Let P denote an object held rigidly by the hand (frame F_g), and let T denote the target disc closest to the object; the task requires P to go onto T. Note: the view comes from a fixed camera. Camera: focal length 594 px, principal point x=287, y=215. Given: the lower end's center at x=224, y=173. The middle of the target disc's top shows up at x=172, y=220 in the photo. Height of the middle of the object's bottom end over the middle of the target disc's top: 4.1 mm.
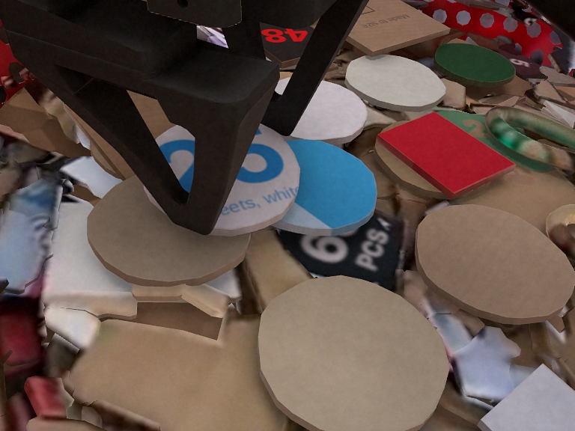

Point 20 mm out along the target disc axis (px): x=170, y=175
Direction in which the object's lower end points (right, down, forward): [-0.15, 0.64, 0.75]
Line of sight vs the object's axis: 44°
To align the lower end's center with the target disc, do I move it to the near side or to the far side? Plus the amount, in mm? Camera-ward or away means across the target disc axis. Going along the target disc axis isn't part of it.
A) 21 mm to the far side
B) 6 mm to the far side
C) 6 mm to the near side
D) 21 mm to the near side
D
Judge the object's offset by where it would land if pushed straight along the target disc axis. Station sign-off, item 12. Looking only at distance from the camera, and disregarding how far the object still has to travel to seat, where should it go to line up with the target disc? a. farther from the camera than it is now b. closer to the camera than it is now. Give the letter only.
b
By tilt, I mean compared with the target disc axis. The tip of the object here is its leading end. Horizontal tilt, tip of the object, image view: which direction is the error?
Left
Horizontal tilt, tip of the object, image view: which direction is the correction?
Right
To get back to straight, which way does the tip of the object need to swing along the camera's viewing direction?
Toward the camera
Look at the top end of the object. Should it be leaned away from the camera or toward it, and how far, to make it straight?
Away from the camera, 7 degrees
